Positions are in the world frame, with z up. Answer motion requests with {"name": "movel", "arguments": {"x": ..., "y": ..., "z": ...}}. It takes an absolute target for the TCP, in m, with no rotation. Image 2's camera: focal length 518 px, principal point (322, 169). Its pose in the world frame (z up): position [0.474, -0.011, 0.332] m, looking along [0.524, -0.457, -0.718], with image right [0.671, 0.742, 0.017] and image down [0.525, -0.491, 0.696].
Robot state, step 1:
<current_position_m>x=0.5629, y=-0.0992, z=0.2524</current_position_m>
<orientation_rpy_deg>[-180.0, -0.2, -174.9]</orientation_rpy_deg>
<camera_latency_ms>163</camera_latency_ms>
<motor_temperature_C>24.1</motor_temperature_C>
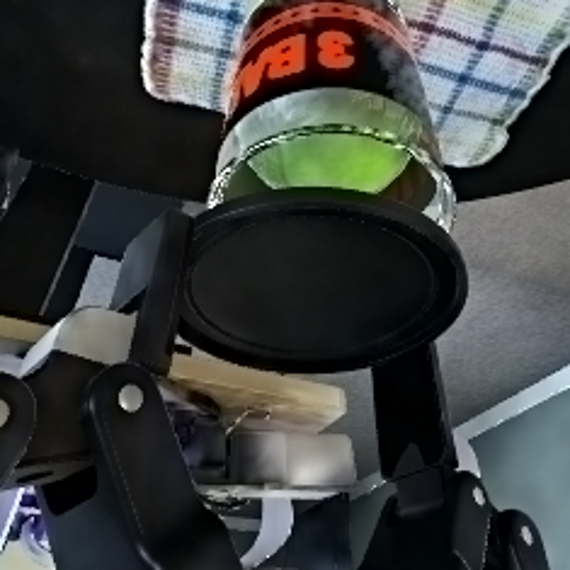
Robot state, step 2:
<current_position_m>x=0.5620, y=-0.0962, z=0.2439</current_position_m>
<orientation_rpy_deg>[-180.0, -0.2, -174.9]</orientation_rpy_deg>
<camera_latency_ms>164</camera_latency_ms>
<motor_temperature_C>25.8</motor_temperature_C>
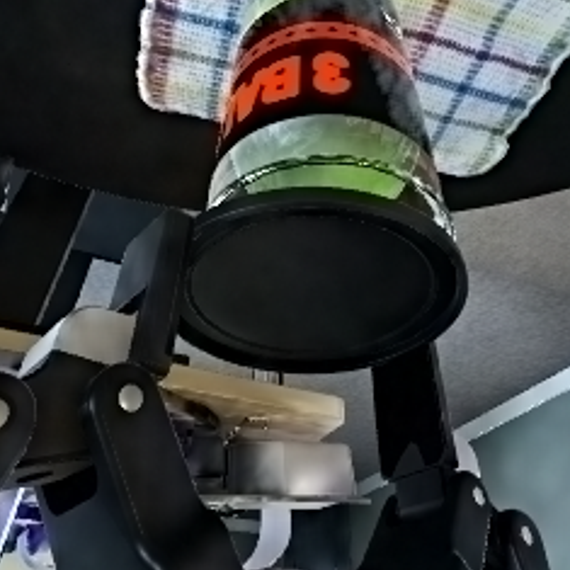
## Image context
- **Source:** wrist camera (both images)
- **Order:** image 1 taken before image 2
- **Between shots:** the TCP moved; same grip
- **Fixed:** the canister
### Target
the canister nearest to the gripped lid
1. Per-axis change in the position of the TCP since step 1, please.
x=-0.0009, y=0.0030, z=-0.0085

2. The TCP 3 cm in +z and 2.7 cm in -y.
{"name": "movel", "arguments": {"x": 0.5620, "y": -0.1232, "z": 0.2739}}

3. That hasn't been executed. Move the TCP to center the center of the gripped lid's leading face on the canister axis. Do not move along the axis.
{"name": "movel", "arguments": {"x": 0.5675, "y": -0.0953, "z": 0.2439}}
